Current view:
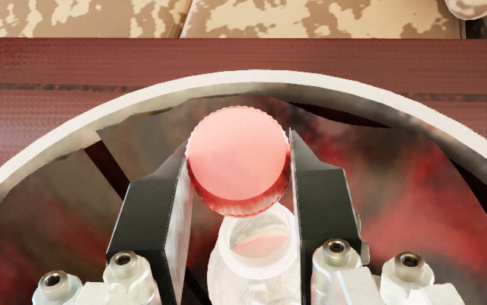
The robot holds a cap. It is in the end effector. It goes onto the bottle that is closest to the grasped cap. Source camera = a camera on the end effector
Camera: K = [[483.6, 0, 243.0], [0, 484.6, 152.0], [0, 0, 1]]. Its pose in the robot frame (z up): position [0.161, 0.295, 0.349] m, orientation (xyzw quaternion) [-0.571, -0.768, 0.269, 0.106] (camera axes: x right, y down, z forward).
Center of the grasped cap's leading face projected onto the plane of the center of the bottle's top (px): (257, 228)
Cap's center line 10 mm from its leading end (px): (239, 160)
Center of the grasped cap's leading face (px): (241, 170)

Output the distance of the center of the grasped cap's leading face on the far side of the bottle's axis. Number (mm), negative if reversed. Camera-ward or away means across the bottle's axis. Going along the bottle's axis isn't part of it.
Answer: +3.8

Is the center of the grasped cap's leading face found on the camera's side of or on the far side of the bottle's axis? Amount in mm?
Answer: 3.8 mm to the far side

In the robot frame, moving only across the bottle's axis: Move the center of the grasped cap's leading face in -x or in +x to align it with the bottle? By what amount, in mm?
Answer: 3.5 mm +x
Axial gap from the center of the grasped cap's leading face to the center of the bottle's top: 44.8 mm
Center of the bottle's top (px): (258, 237)

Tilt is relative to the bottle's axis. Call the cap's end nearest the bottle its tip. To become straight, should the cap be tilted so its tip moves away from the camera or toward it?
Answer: It should be tilted so its tip moves toward the camera.

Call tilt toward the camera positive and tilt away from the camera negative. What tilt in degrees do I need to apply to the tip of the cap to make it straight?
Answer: +15°

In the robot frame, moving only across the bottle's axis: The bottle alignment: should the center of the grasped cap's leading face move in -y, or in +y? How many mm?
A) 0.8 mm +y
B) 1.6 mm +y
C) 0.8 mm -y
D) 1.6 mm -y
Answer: B

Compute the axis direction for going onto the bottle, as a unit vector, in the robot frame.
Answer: [0.00, 0.00, -1.00]

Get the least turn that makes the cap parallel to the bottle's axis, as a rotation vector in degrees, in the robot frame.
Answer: [9, -12, 0]
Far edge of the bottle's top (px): (248, 201)
